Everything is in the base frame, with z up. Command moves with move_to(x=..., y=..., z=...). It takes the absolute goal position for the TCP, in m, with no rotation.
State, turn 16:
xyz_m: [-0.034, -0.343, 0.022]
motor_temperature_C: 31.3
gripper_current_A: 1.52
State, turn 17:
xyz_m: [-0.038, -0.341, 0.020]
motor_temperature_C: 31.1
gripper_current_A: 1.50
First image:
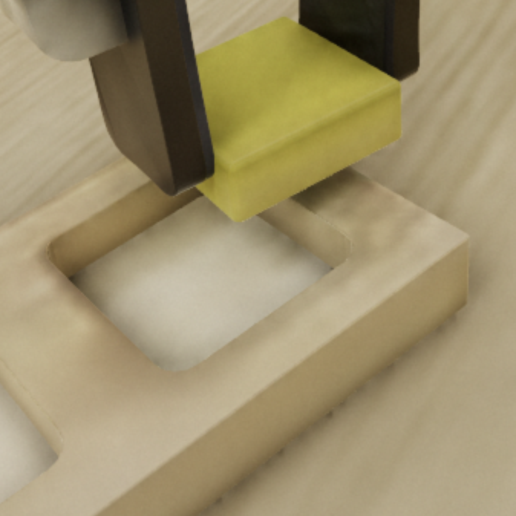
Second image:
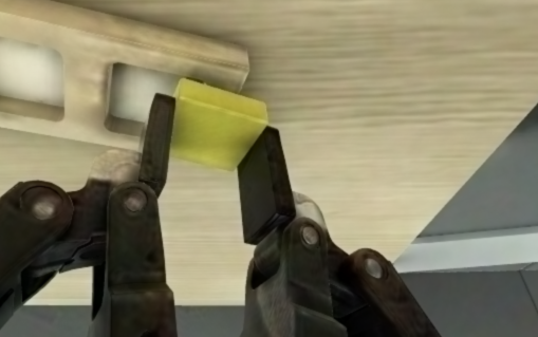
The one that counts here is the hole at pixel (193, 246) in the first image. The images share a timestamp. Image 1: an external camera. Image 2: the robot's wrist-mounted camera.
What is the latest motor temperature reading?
31.1 C
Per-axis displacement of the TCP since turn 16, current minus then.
[-0.004, 0.002, -0.002]
